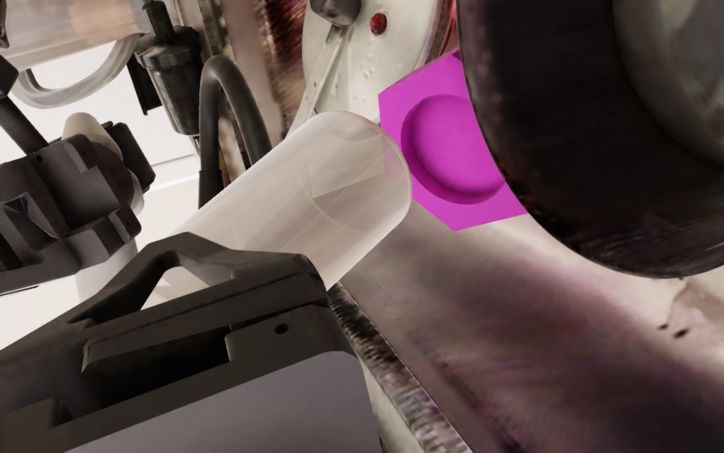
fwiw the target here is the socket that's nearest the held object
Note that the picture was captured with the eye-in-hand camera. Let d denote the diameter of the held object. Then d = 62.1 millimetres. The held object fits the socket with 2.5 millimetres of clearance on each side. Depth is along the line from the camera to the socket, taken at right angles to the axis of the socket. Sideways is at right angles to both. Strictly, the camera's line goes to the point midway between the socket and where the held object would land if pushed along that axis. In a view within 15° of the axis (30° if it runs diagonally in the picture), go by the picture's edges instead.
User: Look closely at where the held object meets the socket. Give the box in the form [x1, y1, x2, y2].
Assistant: [240, 0, 600, 360]
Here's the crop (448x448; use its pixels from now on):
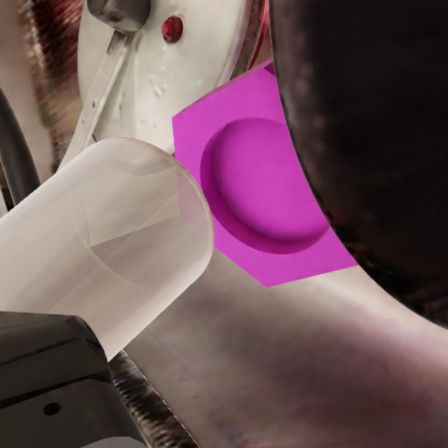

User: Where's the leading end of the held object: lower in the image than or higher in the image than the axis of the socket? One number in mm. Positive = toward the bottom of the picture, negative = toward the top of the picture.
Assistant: -25

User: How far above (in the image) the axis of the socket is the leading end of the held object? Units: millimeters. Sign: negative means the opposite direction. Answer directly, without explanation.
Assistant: 25

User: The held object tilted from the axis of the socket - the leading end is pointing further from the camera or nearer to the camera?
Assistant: Further

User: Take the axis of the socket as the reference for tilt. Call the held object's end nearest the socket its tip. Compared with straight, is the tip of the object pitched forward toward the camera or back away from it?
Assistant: The tip is pitched back away from the camera.
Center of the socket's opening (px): (264, 189)
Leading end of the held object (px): (138, 217)
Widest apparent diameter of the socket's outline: 150 px
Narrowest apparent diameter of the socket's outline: 121 px
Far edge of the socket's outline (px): (220, 224)

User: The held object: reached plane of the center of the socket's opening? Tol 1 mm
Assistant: No
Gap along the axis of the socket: 78 mm
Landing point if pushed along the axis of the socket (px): (238, 136)
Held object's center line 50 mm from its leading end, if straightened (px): (49, 288)
